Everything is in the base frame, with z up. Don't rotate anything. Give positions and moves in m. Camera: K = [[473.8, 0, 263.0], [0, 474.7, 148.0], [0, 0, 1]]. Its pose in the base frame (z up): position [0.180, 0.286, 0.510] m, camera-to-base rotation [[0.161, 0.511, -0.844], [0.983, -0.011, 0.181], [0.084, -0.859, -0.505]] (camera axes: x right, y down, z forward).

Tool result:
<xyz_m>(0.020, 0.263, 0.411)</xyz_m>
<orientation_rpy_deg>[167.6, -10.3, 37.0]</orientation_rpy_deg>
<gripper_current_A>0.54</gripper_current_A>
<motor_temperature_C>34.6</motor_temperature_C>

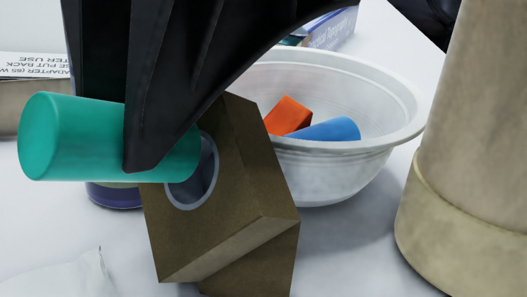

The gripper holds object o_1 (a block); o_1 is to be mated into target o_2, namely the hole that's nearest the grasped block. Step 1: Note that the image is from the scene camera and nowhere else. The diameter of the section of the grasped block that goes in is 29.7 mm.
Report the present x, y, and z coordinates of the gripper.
(0.020, 0.263, 0.411)

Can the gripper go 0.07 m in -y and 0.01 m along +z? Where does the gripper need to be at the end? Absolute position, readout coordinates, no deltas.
(0.020, 0.193, 0.421)
